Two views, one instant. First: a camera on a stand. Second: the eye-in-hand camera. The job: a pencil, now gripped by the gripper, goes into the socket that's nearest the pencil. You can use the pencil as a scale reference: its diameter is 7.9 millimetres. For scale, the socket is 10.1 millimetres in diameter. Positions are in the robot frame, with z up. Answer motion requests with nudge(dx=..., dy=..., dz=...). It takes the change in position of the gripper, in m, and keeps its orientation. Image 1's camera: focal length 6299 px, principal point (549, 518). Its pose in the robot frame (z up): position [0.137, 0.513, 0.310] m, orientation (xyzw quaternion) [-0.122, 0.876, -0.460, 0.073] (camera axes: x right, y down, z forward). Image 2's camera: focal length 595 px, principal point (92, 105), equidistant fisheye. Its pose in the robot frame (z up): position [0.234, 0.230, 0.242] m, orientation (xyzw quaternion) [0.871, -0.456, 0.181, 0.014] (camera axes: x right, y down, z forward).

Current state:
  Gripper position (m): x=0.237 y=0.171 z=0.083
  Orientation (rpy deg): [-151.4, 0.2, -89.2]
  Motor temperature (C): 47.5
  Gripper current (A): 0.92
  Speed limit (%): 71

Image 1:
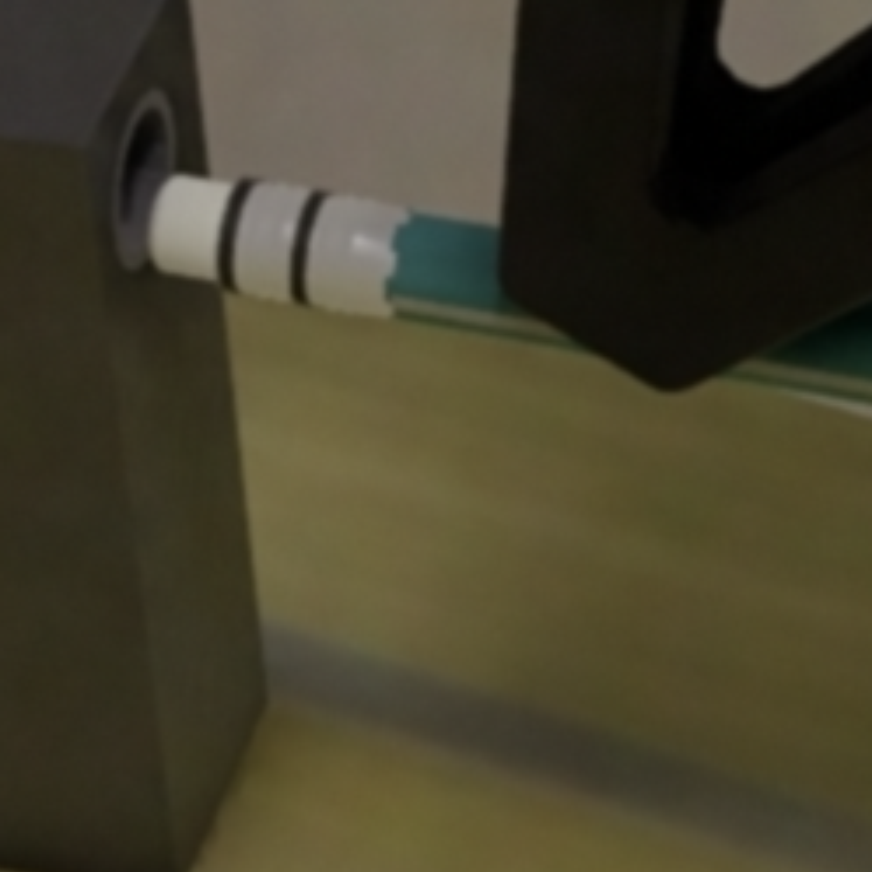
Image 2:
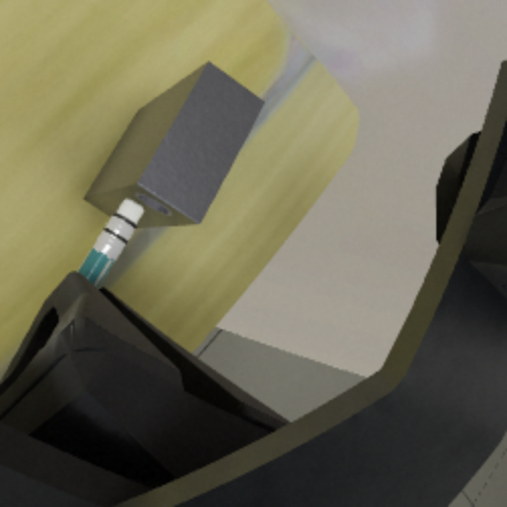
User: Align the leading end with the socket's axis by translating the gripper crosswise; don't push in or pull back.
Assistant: nudge(dx=0.000, dy=-0.005, dz=0.000)

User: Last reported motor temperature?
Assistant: 47.5 C
